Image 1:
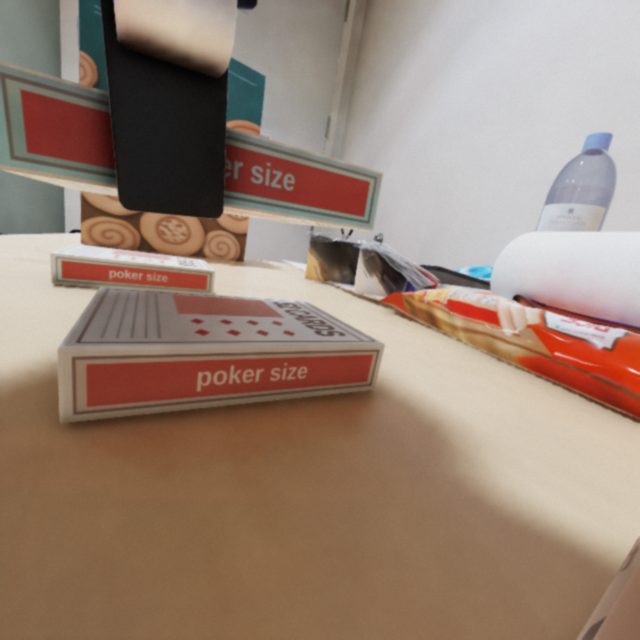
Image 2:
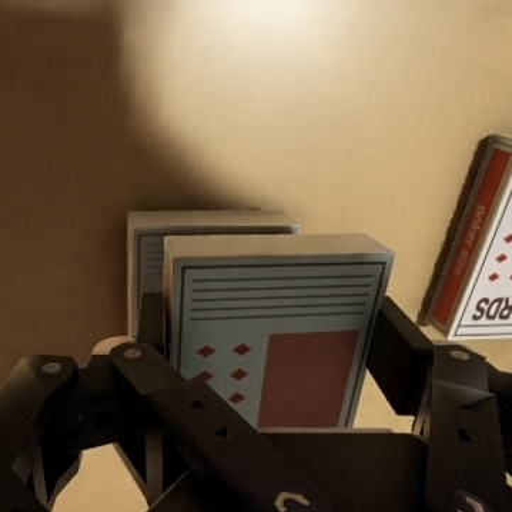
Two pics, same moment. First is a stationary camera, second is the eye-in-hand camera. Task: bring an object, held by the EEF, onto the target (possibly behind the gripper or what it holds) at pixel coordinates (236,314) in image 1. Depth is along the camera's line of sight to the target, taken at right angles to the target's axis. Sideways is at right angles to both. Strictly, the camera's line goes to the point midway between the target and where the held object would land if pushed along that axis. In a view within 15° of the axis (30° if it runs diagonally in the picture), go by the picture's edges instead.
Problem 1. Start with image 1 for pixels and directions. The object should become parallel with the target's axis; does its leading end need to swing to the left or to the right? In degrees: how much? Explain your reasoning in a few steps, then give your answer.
Leading end at [214, 209]
10 mm back along its center line: [215, 178]
If it were straight, that would be at [216, 178]
The difference has a component of 1.3 px to the left
At about 3.18 px/mm, that's 1.3 / 3.18 = 0.4 mm
Its rear end leans asin(0.4 / 10) = 2° that way, so its leading end points to the right
=> left, 2 degrees

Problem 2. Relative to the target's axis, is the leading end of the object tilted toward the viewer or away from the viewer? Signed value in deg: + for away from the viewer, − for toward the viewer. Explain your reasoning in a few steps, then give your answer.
If it were straight, the object would be seen about 93° from end-on
It's seen about 92° from end-on
Its rear end leans 93 - 92 = 1° toward the viewer, so its leading end points away from the viewer
=> 1

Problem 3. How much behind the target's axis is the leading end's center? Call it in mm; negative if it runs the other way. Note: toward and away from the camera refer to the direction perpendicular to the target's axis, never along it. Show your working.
Image 1: leading end at [214, 209], target at [236, 314]
Image 2: leading end at [253, 357], target at [209, 328]
Let g be the gap along the axis, d the offset away from image 1's camera, and s the offset to the right in image 1
s ≈ -11.0 mm
In image 1 it looks 35.3 mm out along the axis: 0.97 g + 0.25 d + 0.01 s = 35.3
In image 2 it looks 10.5 mm across the axis (right is positive): 0.82 d - 0.58 s = 10.5
Solving: g = 35.2 mm, d = 5.0 mm
=> 5.0

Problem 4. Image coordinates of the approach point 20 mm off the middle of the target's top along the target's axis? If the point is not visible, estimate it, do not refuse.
[242, 259]

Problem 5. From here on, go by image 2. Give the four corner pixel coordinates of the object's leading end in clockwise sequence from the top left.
[164, 235], [366, 232], [320, 448], [158, 462]

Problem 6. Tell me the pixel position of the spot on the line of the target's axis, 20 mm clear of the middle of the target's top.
[220, 356]

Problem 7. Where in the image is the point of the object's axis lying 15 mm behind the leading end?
[266, 382]

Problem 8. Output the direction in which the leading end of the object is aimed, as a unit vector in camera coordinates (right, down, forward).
[-0.15, -0.45, 0.88]

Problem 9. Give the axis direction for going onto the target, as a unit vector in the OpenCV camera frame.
[-0.17, -0.49, 0.86]

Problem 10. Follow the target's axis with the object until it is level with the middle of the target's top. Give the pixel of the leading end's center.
[228, 308]

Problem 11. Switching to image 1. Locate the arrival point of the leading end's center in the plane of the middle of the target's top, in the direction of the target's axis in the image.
[206, 307]

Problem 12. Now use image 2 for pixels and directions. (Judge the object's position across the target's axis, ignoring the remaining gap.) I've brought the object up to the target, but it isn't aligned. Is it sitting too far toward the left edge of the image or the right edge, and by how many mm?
The right edge, 10.8 mm

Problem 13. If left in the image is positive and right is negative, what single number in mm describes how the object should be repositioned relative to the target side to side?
+10.8 mm
